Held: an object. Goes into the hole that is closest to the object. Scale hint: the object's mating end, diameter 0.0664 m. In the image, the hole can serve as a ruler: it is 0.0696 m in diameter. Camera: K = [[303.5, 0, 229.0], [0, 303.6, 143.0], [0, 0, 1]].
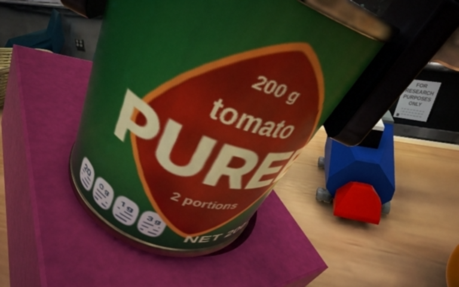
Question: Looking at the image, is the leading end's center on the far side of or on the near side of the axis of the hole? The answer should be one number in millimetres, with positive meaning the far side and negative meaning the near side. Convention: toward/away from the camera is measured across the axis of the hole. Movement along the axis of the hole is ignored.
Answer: -6

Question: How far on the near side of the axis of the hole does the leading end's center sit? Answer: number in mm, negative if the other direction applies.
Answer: 6

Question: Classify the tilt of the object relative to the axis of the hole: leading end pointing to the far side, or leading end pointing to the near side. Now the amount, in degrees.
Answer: Far side, 2°

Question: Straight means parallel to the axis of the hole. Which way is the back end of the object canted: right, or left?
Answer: It's canted left.

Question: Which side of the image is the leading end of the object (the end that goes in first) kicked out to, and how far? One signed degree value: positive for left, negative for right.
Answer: -3°
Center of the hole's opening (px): (180, 174)
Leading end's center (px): (169, 174)
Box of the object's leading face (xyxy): [67, 117, 249, 257]
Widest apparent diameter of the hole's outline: 186 px
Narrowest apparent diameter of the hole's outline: 121 px
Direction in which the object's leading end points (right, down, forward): [-0.43, 0.73, 0.52]
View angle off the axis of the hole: 51°
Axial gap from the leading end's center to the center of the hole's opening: 3 mm
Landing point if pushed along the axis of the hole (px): (166, 179)
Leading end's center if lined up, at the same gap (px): (183, 170)
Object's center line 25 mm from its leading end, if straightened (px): (199, 122)
